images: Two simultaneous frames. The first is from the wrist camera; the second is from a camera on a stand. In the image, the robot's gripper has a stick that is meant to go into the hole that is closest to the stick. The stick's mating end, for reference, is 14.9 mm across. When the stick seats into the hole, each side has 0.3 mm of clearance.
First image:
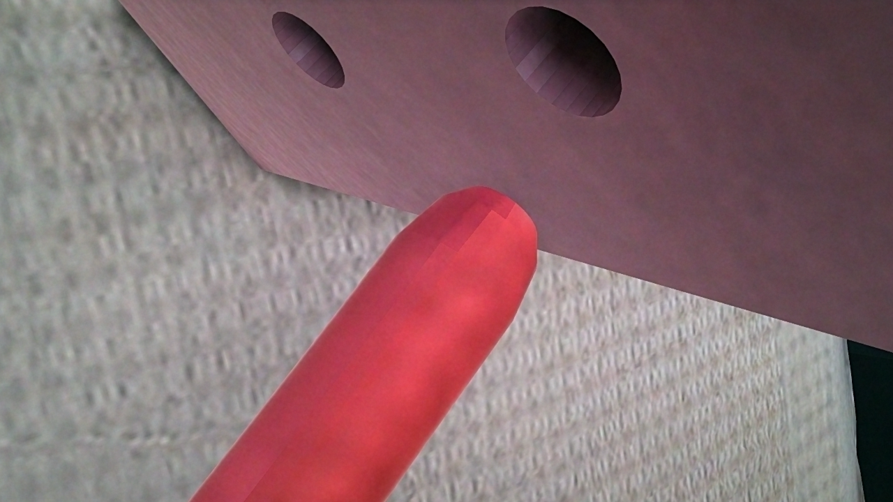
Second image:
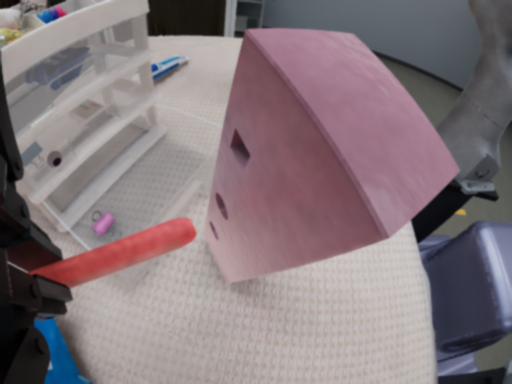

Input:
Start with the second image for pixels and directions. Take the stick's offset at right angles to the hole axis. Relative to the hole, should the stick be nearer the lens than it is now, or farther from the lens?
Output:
Farther
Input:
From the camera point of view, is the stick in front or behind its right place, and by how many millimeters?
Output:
In front, 3 mm
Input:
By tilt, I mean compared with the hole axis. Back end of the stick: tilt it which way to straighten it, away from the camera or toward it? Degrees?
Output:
Away from the camera, 2°
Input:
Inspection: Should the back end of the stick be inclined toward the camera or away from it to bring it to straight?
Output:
The back end should be inclined 2° away from the camera.
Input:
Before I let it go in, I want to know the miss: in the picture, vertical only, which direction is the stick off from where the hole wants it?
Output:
Down
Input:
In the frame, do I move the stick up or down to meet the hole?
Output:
up
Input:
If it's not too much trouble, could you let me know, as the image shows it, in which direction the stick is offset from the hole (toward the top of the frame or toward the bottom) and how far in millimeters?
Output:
Toward the bottom of the frame, 5 mm
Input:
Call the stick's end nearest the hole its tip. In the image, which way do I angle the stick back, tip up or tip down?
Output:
Tip up
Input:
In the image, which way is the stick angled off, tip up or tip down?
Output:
Tip down
